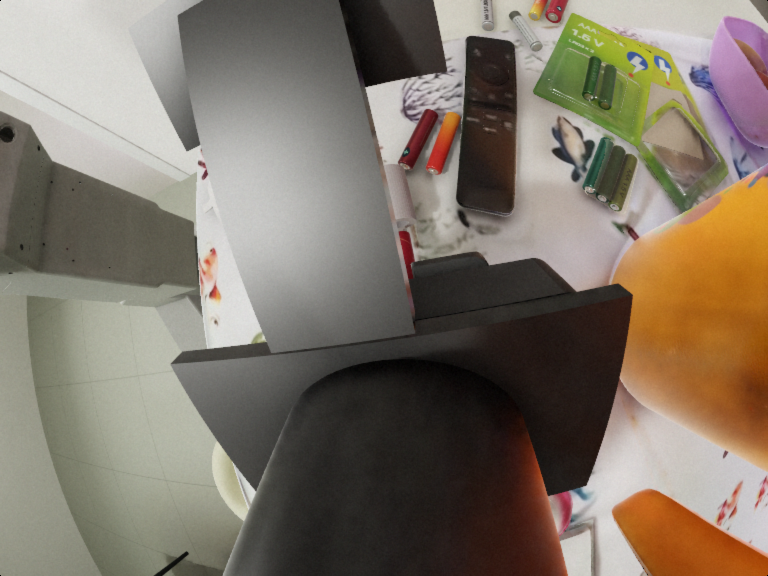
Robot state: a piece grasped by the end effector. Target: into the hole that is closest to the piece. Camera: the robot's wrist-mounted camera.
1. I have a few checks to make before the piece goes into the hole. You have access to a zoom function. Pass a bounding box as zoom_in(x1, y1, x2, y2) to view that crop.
zoom_in(350, 210, 450, 310)
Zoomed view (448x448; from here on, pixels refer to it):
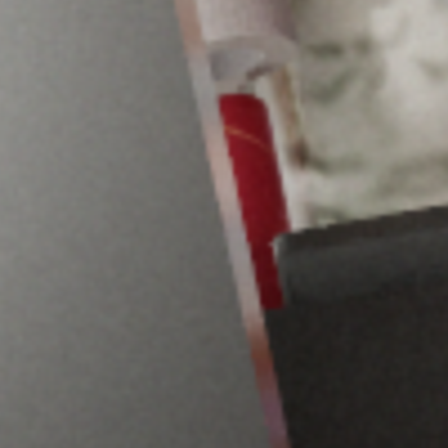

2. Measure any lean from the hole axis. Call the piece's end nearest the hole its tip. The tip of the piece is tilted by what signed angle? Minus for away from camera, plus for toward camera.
-7°

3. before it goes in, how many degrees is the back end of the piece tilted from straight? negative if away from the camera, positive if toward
+7°

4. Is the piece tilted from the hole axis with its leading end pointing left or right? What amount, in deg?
2° right

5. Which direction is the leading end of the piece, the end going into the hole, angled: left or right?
right

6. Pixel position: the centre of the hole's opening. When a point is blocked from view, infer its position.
[216, 66]

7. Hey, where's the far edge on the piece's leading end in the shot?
[227, 116]

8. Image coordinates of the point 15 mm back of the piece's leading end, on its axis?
[245, 219]

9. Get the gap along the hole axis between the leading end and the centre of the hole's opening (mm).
4.6

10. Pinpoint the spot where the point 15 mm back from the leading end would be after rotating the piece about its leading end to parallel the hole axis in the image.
[251, 222]

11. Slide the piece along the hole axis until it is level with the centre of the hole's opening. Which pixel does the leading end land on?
[216, 65]

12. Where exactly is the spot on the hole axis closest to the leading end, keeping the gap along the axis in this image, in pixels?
[224, 102]

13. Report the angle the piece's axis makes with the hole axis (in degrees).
7
